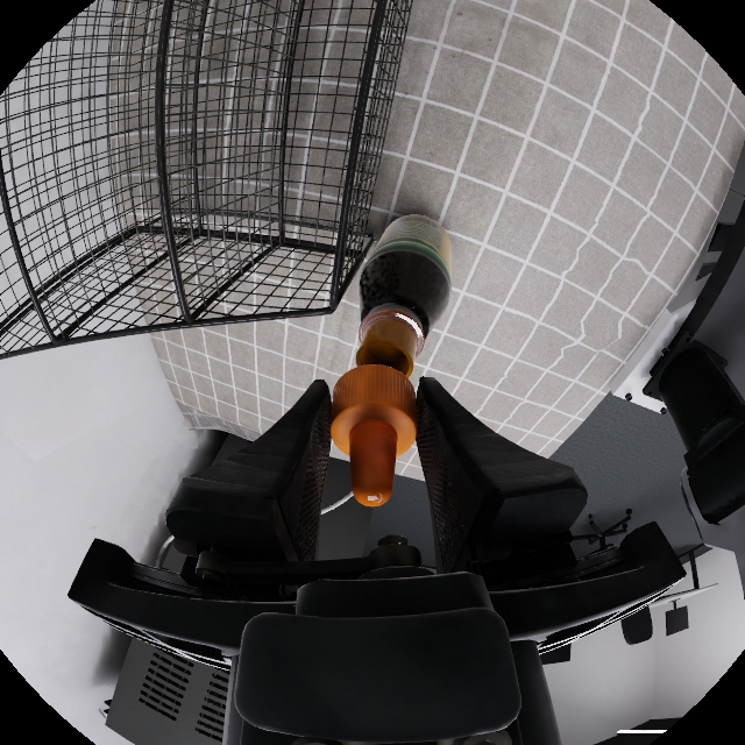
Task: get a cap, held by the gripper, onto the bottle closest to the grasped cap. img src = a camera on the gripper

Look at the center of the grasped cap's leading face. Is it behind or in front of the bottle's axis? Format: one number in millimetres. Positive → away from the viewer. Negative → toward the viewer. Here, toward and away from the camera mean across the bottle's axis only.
0.2
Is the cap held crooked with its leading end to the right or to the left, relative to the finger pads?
Right
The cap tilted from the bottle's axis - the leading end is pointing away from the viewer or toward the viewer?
Away
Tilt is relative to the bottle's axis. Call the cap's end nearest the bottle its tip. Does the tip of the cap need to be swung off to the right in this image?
Yes.
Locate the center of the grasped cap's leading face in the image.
(374, 398)
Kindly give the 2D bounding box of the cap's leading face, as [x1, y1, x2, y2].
[332, 363, 415, 427]
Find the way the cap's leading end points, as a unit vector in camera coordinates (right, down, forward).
[0.02, -0.58, 0.82]
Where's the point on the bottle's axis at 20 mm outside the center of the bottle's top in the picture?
(374, 397)
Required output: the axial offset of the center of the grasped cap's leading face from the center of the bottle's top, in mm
20.1 mm
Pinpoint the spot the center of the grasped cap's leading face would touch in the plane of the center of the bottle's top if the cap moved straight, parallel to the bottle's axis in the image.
(383, 364)
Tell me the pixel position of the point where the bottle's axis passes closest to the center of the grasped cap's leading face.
(374, 398)
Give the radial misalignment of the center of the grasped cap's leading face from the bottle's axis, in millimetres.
0.3 mm
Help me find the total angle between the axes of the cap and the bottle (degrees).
13 degrees
